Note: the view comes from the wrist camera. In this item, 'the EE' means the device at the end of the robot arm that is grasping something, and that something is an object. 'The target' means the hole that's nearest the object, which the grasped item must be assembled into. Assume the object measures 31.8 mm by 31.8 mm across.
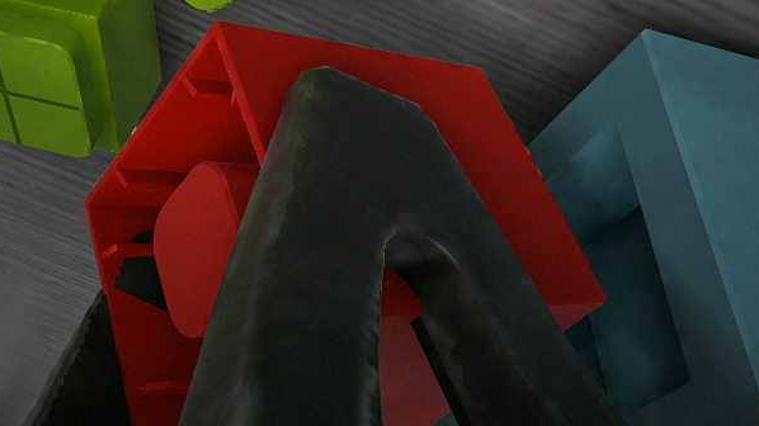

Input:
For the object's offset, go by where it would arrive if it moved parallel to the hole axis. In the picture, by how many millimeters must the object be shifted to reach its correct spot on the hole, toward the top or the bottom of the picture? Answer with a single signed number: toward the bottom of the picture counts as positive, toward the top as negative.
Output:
+4.5 mm
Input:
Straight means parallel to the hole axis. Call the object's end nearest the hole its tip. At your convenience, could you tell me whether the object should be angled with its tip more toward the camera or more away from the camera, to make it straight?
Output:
Toward
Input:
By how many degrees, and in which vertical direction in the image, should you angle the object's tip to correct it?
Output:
7° down
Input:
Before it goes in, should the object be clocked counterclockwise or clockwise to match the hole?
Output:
clockwise
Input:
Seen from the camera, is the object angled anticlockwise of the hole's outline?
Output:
Yes
